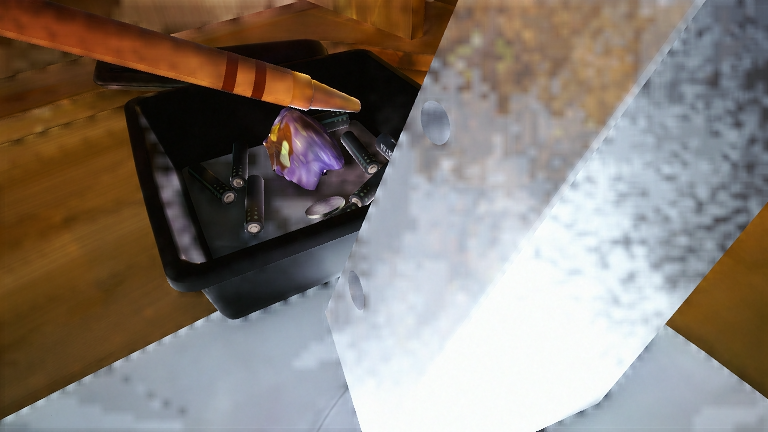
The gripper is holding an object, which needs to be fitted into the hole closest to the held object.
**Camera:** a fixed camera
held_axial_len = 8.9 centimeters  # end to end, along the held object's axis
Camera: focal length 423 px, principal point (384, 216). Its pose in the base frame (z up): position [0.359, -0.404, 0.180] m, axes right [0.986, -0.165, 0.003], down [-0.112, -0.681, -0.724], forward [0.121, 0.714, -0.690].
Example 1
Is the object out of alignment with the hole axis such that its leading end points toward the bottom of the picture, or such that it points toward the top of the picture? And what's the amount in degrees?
down, 3°
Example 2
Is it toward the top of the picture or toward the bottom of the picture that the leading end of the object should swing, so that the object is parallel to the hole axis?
up
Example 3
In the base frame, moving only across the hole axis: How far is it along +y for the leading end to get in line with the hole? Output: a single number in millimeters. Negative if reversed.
0.4
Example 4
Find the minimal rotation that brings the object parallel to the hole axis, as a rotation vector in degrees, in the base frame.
[2, -1, 6]
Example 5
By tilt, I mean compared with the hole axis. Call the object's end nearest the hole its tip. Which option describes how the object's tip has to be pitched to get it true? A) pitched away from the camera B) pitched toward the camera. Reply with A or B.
A
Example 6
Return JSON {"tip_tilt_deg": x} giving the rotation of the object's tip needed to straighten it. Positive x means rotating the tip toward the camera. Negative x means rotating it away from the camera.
{"tip_tilt_deg": -5}
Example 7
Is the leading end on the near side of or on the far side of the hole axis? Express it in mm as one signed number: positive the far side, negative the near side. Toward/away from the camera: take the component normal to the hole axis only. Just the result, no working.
-0.6
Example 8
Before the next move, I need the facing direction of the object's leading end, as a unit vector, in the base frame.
[0.92, 0.06, -0.39]
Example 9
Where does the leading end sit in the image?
(358, 106)
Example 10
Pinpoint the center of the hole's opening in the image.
(434, 122)
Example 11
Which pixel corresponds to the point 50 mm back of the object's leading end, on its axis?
(63, 27)
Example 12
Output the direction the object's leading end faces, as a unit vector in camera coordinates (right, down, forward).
[0.90, 0.14, 0.42]
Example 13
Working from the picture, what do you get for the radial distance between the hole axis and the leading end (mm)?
0.6 mm
